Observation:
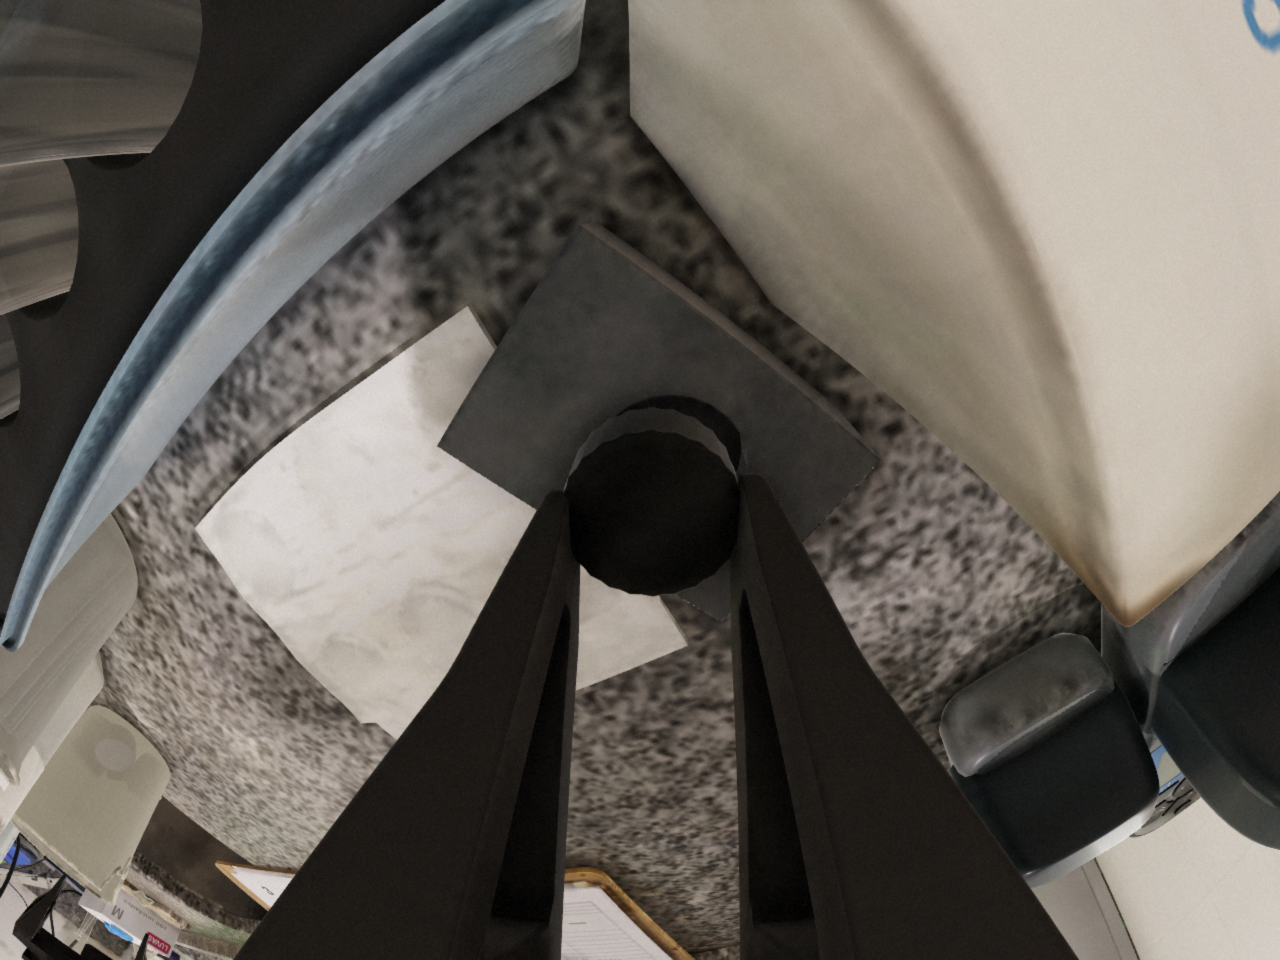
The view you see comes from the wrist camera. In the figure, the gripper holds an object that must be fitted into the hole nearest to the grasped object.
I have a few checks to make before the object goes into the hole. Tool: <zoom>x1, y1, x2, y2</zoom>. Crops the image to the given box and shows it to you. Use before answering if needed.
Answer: <zoom>470, 230, 850, 610</zoom>
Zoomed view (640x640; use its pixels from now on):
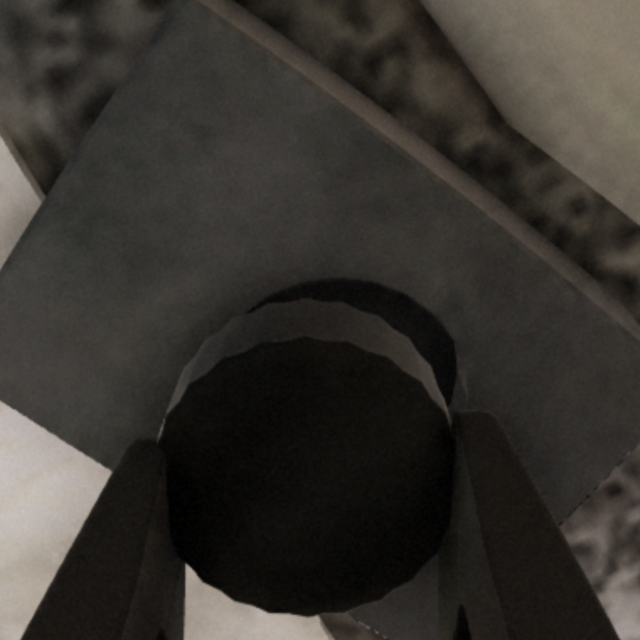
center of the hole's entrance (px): (337, 403)
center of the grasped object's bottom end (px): (307, 428)
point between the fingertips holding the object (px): (310, 464)
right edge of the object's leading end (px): (445, 421)
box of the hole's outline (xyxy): [205, 277, 468, 515]
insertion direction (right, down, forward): [0.01, -0.45, 0.89]
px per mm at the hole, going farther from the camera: 8.7
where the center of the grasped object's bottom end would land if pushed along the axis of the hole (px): (307, 380)
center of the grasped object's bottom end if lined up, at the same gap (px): (341, 453)
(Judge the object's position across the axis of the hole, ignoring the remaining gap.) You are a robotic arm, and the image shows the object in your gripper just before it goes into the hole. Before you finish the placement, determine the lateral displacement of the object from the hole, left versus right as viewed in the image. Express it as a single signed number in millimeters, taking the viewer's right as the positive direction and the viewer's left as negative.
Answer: -3 mm
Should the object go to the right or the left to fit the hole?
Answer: It should go to the right.
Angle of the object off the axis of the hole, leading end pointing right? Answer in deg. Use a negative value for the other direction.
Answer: 0
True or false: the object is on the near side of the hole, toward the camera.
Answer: True
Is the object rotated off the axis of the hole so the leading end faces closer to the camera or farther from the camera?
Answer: farther
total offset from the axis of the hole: 4 mm
